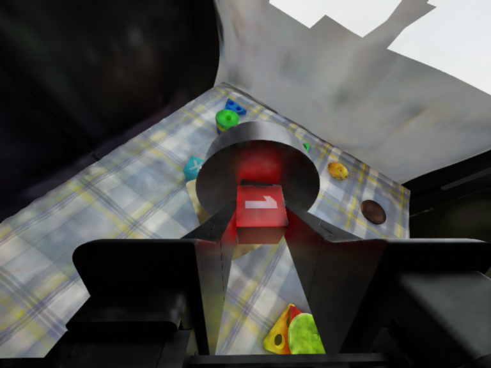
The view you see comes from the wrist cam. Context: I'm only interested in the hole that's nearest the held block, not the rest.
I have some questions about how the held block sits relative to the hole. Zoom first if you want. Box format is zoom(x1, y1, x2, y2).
zoom(210, 160, 310, 260)
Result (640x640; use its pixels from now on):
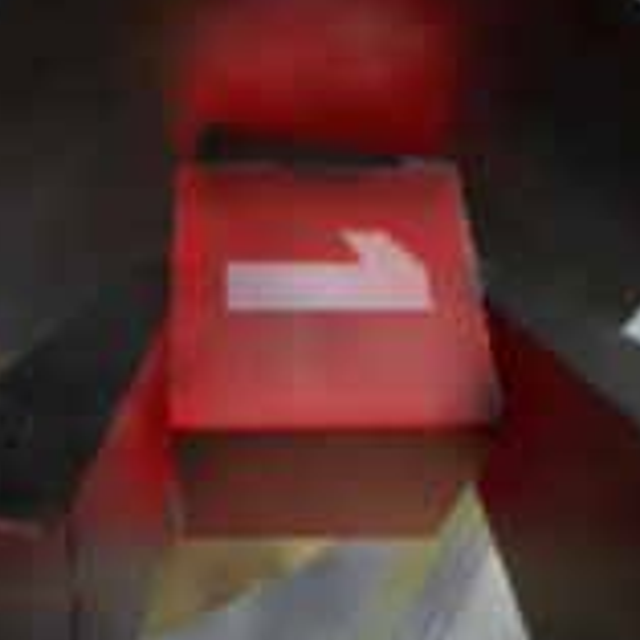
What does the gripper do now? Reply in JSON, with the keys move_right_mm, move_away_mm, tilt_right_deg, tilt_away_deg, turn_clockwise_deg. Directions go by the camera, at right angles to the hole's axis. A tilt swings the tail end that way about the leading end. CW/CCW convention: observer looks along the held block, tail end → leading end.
{"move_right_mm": -0.7, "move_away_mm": 2.7, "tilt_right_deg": 0, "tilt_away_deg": -11, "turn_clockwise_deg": 11}
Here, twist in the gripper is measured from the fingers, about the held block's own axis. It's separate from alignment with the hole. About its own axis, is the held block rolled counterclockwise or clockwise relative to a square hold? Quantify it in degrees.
0°
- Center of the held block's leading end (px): (306, 243)
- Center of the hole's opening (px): (299, 238)
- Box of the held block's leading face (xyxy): [177, 162, 457, 309]
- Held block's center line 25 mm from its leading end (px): (319, 450)
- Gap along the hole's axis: 3.5 mm
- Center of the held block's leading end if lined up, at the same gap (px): (301, 259)
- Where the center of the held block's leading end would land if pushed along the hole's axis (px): (305, 222)
